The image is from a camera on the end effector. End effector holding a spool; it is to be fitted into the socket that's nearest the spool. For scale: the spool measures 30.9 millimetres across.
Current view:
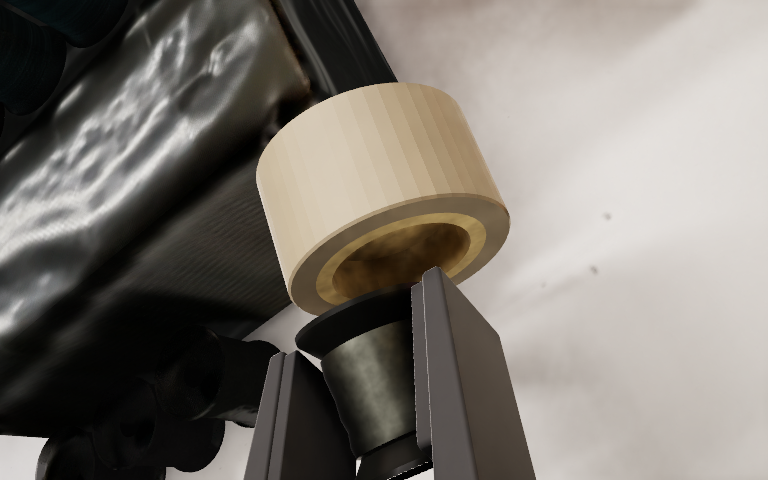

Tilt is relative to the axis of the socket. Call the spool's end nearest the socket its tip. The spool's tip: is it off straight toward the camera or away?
Toward, by 9°.
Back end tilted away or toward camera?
away
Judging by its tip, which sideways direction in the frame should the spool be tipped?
Right
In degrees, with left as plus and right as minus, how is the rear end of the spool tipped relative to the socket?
-3°
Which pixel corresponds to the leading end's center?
[363, 315]
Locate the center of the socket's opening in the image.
[402, 263]
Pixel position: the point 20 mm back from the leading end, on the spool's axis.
[398, 402]
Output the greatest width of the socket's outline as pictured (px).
146
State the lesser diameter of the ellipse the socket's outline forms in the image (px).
62
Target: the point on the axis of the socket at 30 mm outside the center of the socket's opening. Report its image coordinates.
[449, 390]
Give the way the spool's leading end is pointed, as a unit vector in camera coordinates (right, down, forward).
[-0.37, -0.87, 0.31]
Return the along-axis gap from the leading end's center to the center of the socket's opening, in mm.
7.8
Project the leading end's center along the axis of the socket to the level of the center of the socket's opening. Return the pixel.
[352, 283]
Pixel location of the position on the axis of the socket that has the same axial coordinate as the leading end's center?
[413, 294]
